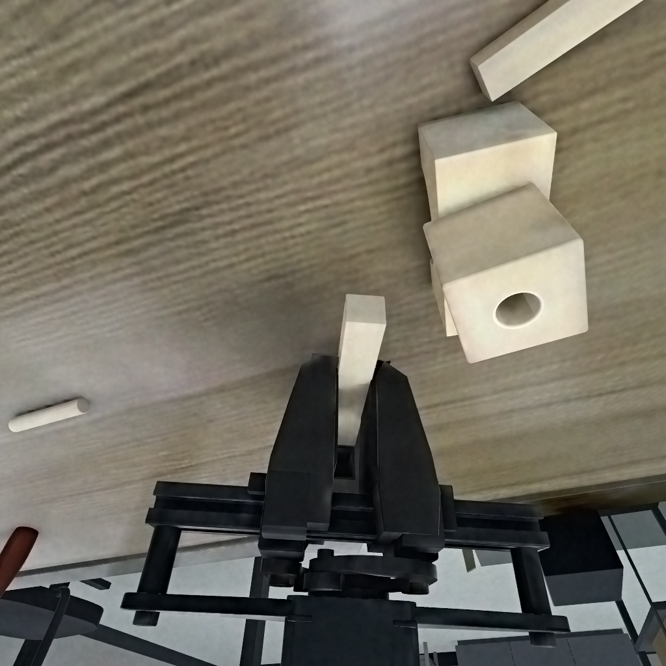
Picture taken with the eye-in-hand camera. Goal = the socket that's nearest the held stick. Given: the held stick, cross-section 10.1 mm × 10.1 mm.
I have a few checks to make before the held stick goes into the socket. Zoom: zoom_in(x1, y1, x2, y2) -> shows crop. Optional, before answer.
zoom_in(230, 350, 410, 530)
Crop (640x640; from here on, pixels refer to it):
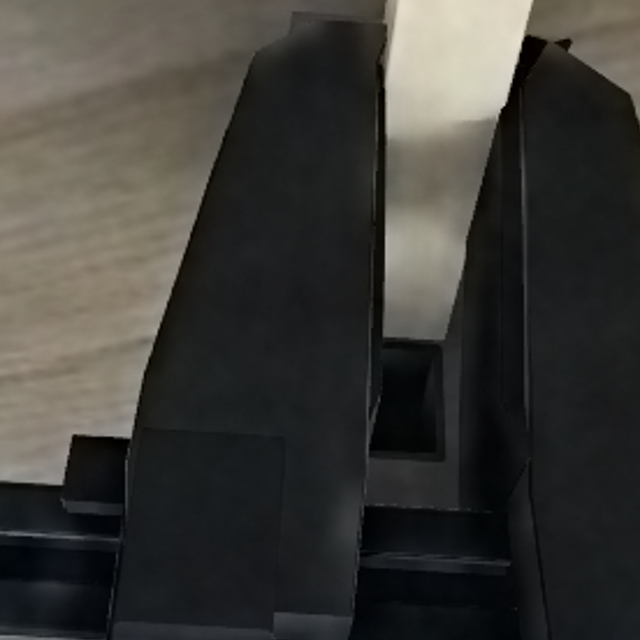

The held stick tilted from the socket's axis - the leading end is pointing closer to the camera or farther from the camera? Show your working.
Leading end at [397, 294]
30 mm back along its center line: [426, 144]
If it were straight, that would be at [434, 108]
The difference has a component of 34.8 px closer to the camera
At about 8.22 px/mm, that's 34.8 / 8.22 = 4.2 mm
Its tail end leans asin(4.2 / 30) = 8° that way, so its leading end points farther from the camera
Final answer: Farther

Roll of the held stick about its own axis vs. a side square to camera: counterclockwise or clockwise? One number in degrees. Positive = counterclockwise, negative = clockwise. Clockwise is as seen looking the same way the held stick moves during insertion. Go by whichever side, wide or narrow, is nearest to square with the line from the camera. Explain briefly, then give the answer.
Across its leading end, its midline runs from [350, 291] to [444, 297]
Square to the camera, that would run from [351, 284] to [444, 303]
So it's rolled about 9° counterclockwise
Final answer: +9

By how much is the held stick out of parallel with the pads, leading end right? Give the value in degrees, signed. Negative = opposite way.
0

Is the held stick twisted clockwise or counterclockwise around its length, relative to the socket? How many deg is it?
Clockwise, 1°

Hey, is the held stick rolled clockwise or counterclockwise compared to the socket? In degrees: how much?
Clockwise, 1°

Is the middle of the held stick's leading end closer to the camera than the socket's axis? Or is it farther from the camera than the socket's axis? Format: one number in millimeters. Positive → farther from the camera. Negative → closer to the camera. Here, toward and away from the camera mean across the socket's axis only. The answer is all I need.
+9.7

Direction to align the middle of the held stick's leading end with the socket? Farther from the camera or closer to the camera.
Closer
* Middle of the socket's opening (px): [379, 397]
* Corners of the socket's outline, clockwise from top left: [324, 345], [433, 351], [436, 453], [321, 446]
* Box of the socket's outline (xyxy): [321, 345, 436, 453]
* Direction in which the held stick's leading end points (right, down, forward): [-0.07, 0.64, 0.77]
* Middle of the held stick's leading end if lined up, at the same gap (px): [384, 373]
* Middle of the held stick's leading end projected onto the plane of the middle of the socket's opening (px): [392, 319]
